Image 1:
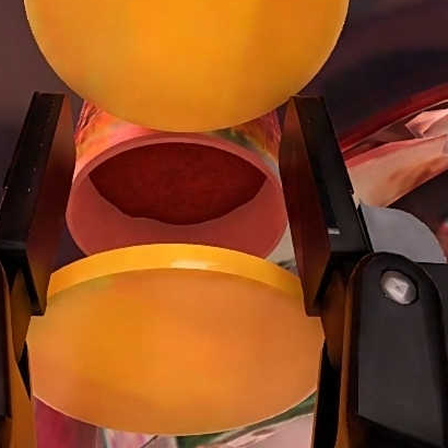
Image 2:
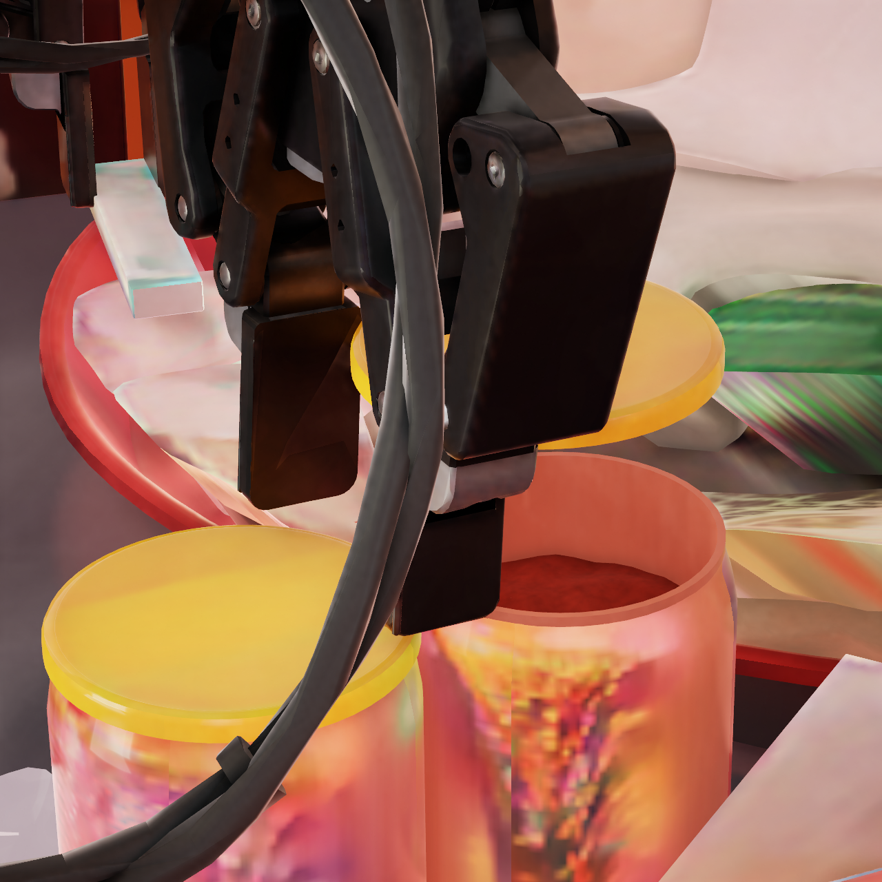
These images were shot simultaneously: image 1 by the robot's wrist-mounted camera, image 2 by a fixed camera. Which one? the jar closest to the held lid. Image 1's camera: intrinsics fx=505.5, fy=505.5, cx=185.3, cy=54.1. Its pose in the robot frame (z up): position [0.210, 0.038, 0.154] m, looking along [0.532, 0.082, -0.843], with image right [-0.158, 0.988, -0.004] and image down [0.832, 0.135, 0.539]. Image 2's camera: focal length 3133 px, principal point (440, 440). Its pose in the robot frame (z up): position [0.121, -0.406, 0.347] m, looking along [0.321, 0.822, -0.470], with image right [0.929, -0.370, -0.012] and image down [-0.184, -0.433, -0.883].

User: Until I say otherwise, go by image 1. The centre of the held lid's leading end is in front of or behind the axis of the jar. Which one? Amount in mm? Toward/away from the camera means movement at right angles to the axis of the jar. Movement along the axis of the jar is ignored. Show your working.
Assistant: Image 1: leading end at (173, 343), jar at (177, 221)
Image 2: leading end at (537, 363), jar at (558, 530)
Let g be the gap along the axis, d the offset away from image 1's camera, and s the offset to the right in image 1
s ≈ -0.3 mm
In image 1 it looks 24.7 mm out along the axis: 0.78 g + 0.63 d = 24.7
In image 2 it looks -4.0 mm across the axis (right is positive): 0.85 d - 0.52 s = -4.0
Solving: g = 35.6 mm, d = -4.9 mm
Answer: 4.9 mm in front
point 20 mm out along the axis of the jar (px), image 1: (175, 288)
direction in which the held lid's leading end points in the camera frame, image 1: [-0.01, -0.54, 0.84]
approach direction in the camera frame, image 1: [0.00, -0.54, 0.84]
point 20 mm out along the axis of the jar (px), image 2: (559, 434)
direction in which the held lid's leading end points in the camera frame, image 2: [0.02, 0.89, 0.46]
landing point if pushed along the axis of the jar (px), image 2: (536, 538)
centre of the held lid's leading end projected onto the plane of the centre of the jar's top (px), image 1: (176, 209)
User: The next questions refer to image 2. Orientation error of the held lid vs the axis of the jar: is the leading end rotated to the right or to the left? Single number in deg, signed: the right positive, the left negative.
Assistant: 0
